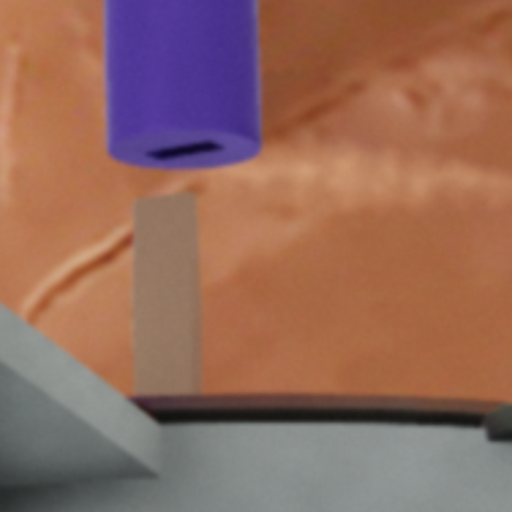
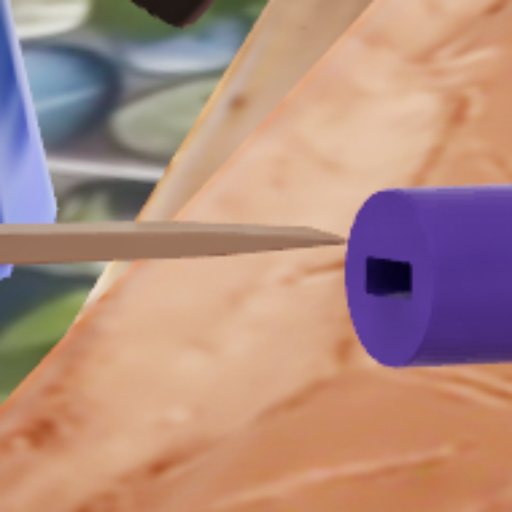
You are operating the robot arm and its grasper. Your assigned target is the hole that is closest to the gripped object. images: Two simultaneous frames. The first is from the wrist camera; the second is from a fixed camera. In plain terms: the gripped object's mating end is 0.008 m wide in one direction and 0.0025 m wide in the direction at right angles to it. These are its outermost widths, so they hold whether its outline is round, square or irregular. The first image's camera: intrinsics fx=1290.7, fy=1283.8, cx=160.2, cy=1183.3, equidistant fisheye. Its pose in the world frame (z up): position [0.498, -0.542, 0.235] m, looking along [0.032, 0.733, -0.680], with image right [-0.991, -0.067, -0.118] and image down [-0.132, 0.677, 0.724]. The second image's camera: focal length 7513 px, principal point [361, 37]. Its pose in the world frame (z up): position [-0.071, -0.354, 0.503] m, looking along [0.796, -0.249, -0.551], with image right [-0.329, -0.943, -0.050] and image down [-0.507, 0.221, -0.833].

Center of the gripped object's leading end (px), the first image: [164, 195]
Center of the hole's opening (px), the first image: [184, 150]
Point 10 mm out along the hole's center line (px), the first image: [186, 225]
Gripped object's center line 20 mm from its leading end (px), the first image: [167, 353]
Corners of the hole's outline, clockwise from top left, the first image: [142, 153], [210, 141], [227, 148], [159, 160]
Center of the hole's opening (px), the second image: [388, 278]
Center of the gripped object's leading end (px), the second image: [327, 235]
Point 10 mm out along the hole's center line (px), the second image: [301, 282]
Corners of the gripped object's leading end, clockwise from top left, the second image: [307, 225], [347, 236], [346, 245], [307, 234]
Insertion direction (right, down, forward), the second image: [0.87, -0.02, 0.50]
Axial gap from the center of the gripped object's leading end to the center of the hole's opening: 7.1 mm
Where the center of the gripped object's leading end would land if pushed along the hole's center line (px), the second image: [388, 233]
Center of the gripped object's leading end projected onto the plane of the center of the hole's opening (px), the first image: [163, 142]
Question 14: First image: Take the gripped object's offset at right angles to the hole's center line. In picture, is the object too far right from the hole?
No
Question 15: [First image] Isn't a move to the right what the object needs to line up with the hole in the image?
Yes
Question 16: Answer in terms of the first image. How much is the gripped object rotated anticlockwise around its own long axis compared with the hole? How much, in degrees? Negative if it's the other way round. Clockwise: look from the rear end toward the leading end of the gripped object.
-4
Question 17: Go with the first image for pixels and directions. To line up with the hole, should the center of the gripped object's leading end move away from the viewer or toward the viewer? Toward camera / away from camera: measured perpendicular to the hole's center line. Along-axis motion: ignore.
Away
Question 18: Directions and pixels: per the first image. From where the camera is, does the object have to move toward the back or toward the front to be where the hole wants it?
back
